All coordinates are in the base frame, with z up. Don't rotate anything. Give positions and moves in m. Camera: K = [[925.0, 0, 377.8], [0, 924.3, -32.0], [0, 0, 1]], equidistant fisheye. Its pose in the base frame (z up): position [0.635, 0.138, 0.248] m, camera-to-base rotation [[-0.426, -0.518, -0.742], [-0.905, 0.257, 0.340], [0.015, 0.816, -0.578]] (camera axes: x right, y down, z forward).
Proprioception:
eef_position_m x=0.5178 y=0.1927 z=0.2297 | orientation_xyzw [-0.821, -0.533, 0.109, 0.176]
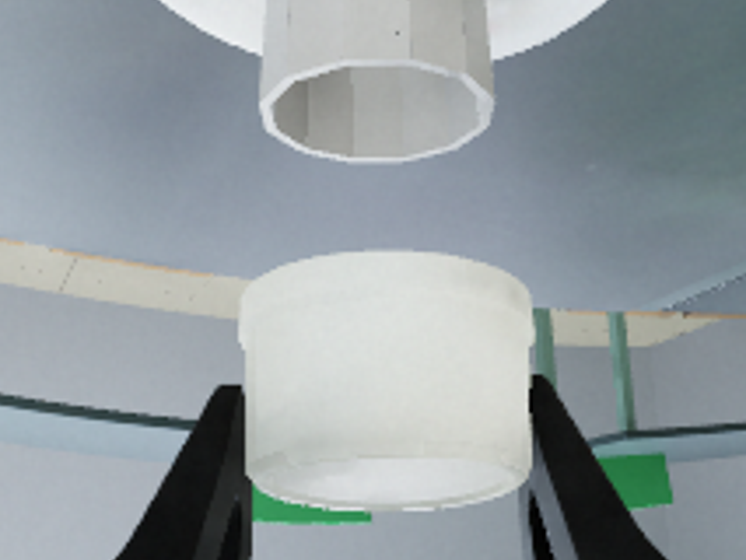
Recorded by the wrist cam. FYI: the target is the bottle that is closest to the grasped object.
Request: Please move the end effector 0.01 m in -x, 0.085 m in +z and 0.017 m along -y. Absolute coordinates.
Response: x=0.5078 y=0.1757 z=0.3147
